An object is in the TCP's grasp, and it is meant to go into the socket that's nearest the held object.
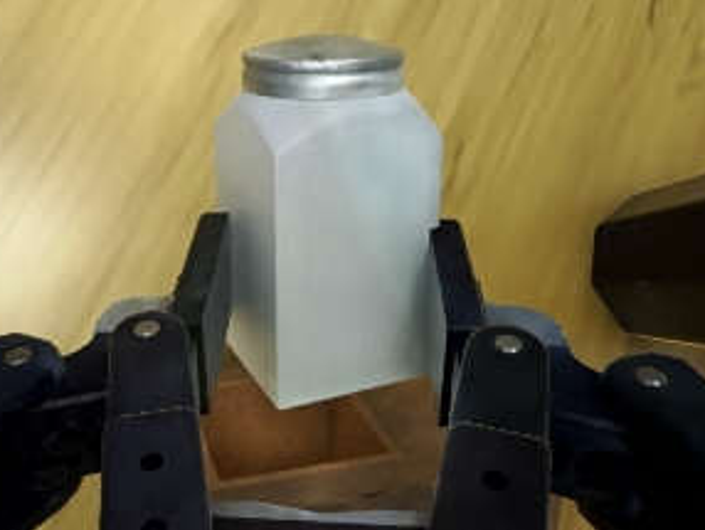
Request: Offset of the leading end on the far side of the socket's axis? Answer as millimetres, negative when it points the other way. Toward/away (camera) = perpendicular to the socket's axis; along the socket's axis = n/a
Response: -0.2
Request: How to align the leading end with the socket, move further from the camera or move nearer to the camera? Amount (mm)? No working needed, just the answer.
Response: further, 0.2 mm
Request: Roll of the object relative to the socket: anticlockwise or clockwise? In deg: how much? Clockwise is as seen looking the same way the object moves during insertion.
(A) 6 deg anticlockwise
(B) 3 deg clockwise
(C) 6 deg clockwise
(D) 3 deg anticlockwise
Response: A
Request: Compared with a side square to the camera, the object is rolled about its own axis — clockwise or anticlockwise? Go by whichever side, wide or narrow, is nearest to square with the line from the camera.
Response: anticlockwise
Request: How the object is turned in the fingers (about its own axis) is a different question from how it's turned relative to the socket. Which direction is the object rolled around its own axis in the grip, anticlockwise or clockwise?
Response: anticlockwise
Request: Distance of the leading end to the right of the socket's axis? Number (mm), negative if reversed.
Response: 8.4
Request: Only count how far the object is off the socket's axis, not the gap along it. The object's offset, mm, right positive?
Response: 8.4 mm
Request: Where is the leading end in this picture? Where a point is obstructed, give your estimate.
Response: [321, 354]
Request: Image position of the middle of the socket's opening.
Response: [281, 420]
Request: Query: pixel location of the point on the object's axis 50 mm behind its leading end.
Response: [322, 128]
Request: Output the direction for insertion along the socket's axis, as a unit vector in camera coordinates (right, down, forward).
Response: [0.00, 0.96, 0.26]
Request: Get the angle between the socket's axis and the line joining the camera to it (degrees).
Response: 58 deg
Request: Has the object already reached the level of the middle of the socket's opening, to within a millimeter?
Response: no
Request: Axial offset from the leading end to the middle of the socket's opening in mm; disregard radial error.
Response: 16.4 mm
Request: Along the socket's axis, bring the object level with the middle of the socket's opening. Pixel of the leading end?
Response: [319, 421]
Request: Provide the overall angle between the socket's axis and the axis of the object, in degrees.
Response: 2 deg
